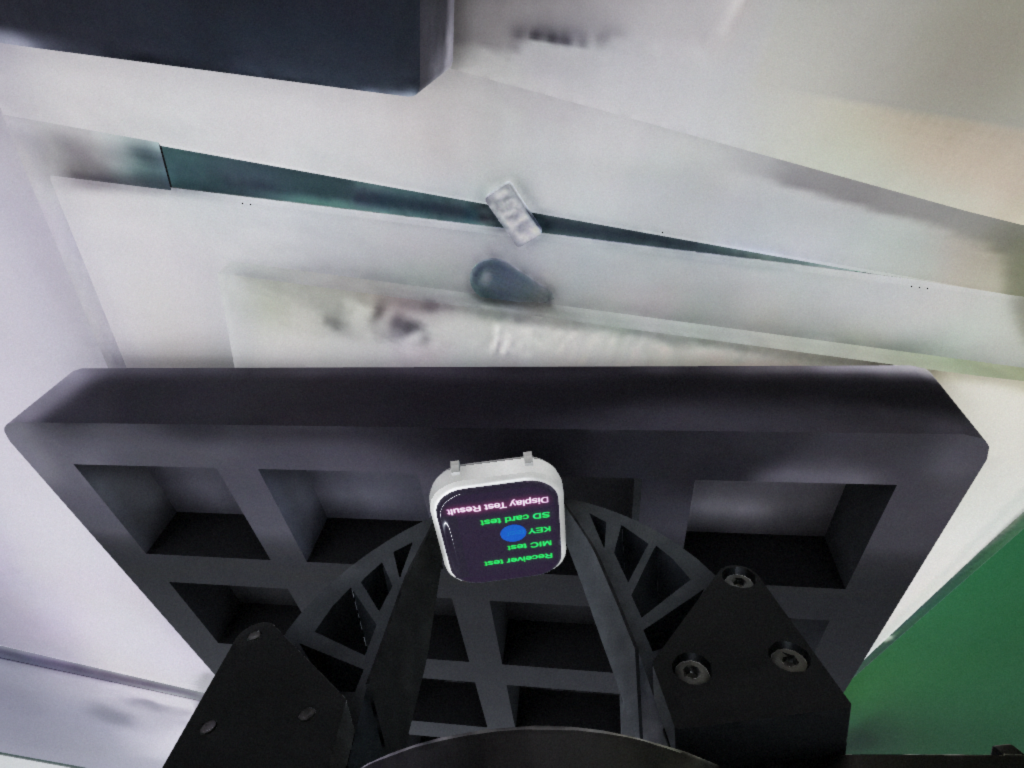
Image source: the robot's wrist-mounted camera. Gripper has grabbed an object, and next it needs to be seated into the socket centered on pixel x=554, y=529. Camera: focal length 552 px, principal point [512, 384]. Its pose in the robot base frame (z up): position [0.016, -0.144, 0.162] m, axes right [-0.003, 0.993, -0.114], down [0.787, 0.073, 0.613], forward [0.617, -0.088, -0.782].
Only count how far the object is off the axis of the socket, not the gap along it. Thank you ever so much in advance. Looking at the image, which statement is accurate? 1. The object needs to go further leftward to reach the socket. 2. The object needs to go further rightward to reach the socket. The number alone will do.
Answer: 2
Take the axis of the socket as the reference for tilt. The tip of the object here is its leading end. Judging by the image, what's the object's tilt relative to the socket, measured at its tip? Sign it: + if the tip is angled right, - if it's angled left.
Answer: -11.6°
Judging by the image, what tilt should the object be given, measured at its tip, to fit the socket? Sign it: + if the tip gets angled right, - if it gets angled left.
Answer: 11.6°
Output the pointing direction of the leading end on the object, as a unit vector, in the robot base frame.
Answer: [0.03, -0.20, -0.98]
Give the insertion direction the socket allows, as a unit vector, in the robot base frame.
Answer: [0.00, 0.00, -1.00]
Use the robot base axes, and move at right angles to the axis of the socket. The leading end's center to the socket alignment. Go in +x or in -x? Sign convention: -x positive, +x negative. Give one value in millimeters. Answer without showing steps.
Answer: -24.8
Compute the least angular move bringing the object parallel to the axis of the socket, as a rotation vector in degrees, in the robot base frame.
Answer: [12, 2, 0]
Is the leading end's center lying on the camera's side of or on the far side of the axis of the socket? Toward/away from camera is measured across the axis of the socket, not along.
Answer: camera's side
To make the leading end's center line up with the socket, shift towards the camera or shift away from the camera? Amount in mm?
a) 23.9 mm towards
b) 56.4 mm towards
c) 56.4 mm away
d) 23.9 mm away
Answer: d
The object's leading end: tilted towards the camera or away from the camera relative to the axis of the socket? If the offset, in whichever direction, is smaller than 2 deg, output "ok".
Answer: away
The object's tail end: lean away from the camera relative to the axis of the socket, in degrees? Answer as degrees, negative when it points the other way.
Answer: -2.4
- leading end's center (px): [499, 505]
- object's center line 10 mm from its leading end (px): [501, 532]
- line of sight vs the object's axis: 48.8 deg
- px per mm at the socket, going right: 2.9
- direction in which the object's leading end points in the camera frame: [-0.09, -0.59, 0.80]
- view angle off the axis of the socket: 52.6 deg
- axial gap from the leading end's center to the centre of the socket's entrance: 12.3 mm
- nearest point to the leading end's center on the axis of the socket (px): [552, 560]
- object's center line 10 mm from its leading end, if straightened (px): [494, 533]
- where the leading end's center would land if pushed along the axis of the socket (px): [504, 475]
